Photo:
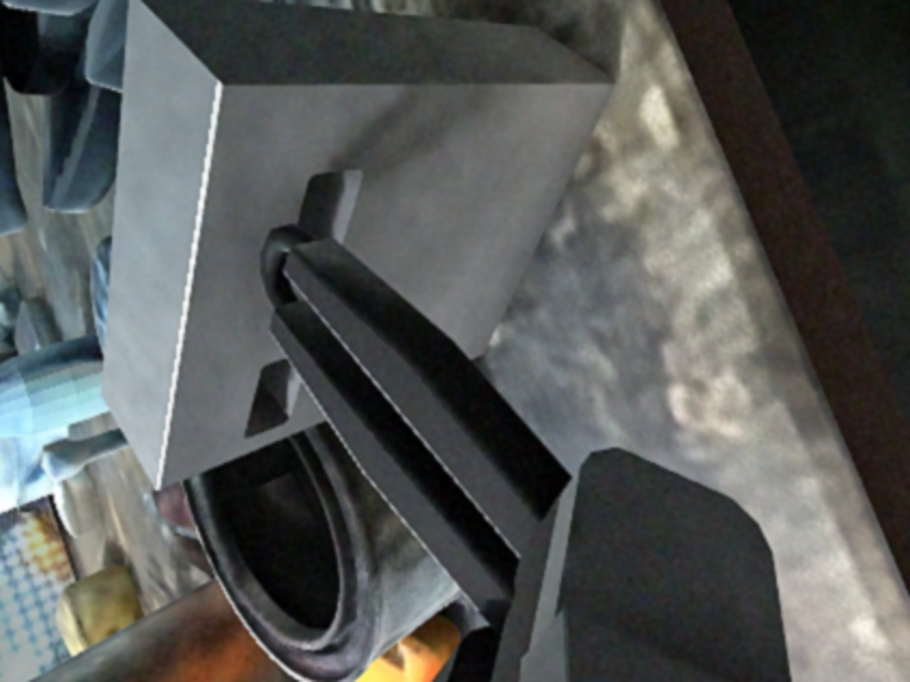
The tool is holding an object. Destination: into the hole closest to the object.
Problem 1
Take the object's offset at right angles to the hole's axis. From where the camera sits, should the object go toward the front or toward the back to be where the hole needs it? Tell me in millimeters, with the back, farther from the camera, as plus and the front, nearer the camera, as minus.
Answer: +7.9 mm
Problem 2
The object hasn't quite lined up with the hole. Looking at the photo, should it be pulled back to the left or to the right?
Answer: It should be pulled back to the right.
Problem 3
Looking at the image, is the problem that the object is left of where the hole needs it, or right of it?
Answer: It's left of it.
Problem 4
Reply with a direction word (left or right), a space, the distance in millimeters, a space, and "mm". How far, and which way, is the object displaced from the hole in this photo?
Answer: left 8.2 mm
